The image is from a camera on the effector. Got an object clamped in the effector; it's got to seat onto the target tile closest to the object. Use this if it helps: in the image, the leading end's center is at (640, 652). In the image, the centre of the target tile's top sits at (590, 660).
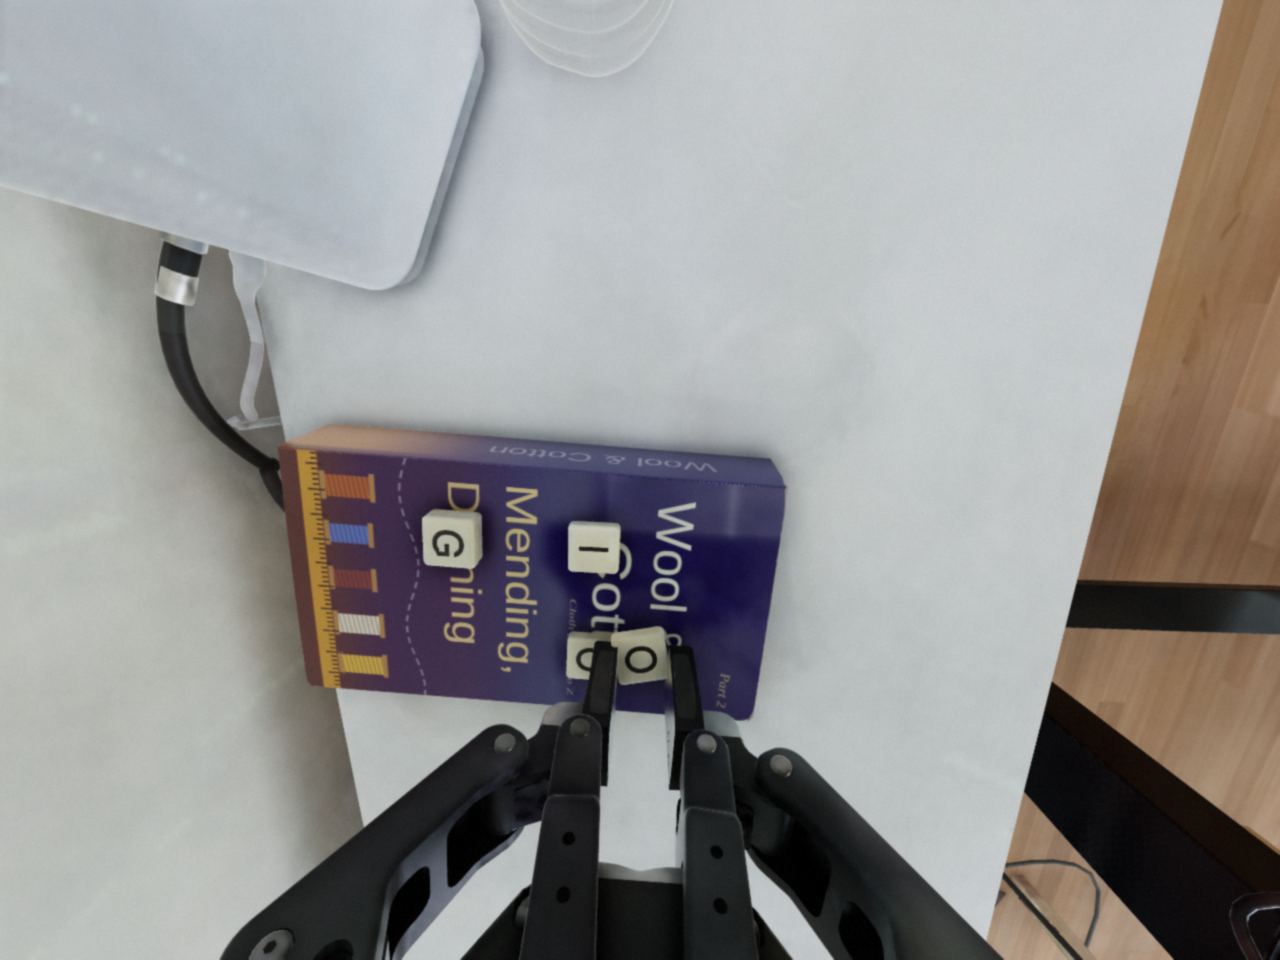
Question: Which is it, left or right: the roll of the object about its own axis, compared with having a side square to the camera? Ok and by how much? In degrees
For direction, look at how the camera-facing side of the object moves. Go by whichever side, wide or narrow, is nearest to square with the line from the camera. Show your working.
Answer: Across its leading end, its midline runs from (615, 656) to (666, 649)
Square to the camera, that would run from (614, 652) to (666, 653)
So it's rolled about 10° left
=> Left, 10°
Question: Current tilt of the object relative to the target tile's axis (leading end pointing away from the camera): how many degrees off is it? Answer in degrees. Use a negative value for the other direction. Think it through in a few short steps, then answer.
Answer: Leading end at (640, 652)
10 mm back along its center line: (640, 669)
If it were straight, that would be at (640, 670)
The difference has a component of 1.4 px toward the camera
At about 2.5 px/mm, that's 1.4 / 2.5 = 0.6 mm
Its rear end leans asin(0.6 / 10) = 3° that way, so its leading end points away from the camera
=> 3
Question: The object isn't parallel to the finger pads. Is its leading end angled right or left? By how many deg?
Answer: 0°
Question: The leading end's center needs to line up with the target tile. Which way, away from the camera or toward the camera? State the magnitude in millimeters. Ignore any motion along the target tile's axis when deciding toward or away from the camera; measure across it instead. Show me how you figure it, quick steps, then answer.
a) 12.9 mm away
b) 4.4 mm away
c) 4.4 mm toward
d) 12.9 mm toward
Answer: Leading end at (640, 652), target tile at (590, 660)
Gap along the axis ≈ 9.6 mm
Pushed straight on, it lands at (641, 637)
Its miss has a component of 28.7 px toward the camera
Scale that way ≈ 2.22 px/mm
Offset = 28.7 / 2.22 = 12.9 mm
=> a
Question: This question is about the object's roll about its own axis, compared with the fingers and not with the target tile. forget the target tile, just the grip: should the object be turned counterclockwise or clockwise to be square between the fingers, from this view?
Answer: clockwise
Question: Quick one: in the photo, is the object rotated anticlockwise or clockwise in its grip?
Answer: It's rotated anticlockwise in its grip.
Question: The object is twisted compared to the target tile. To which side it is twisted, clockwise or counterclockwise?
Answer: Counterclockwise
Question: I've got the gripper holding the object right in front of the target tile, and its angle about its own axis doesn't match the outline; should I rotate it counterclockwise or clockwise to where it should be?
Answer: Rotate it 14° clockwise.
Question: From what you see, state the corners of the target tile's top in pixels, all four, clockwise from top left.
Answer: (567, 636), (616, 640), (613, 682), (565, 679)
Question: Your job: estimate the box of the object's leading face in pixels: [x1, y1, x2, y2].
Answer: [610, 625, 670, 679]
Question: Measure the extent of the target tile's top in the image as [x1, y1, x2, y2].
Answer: [565, 636, 616, 682]
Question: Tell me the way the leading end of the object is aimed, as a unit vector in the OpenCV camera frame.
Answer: [0.01, -0.18, 0.98]
